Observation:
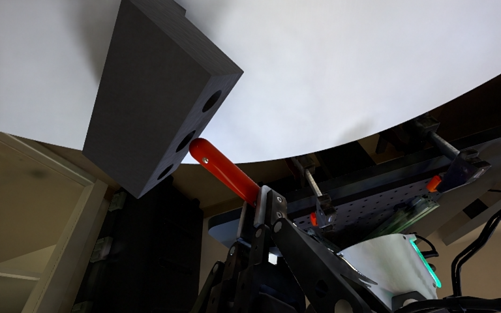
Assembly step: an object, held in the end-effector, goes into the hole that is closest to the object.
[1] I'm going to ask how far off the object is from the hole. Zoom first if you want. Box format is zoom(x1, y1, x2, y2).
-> zoom(160, 110, 270, 220)
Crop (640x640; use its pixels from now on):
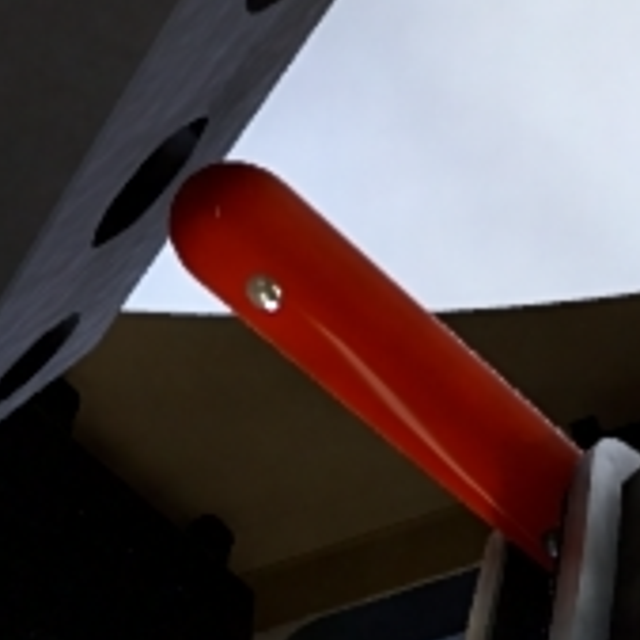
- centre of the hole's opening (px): (150, 182)
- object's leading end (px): (184, 182)
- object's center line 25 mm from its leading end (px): (329, 308)
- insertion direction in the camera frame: [-0.75, -0.66, -0.08]
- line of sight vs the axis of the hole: 78 deg
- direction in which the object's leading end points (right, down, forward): [-0.75, -0.66, -0.09]
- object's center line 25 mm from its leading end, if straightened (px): (329, 309)
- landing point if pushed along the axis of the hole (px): (167, 168)

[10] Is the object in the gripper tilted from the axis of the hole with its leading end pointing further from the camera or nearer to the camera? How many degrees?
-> 0 deg

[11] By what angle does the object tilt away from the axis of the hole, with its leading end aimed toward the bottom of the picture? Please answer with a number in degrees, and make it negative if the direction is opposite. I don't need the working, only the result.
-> 0

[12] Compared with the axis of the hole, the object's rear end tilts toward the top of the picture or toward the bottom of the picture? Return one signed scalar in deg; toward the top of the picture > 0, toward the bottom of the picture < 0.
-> 0
